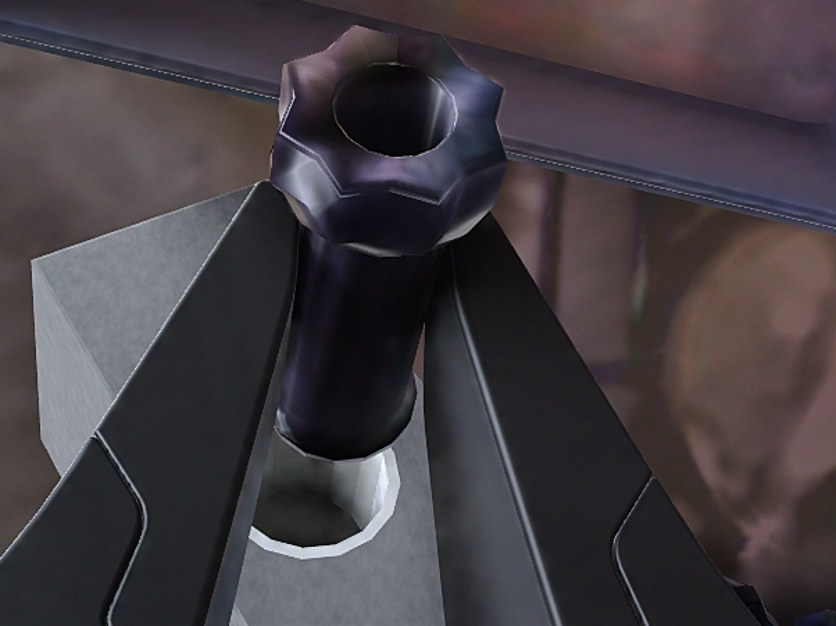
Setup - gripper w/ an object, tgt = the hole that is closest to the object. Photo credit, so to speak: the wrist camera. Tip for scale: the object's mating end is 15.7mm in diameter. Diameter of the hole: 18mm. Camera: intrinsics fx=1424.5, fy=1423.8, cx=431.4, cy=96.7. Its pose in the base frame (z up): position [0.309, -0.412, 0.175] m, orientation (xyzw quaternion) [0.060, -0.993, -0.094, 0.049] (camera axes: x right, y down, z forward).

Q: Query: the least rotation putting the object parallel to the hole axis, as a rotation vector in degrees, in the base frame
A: [7, 0, 0]
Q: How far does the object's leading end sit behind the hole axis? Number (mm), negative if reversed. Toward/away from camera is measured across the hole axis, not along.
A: -2.4
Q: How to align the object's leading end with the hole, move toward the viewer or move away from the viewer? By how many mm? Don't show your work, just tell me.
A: Away, 2.4 mm
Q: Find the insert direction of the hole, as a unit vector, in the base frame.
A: [-0.01, 0.86, -0.50]
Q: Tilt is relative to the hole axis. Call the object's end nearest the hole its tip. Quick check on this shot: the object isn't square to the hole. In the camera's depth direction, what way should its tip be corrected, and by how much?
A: Toward the camera, 7°
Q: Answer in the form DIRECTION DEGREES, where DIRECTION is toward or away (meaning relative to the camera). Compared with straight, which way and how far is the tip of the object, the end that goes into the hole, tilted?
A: away 7
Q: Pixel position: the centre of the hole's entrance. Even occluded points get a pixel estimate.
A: (308, 475)
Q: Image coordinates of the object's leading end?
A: (338, 396)
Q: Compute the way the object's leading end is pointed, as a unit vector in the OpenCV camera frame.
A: [-0.15, 0.66, 0.74]
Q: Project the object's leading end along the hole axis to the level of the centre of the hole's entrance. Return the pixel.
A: (321, 496)
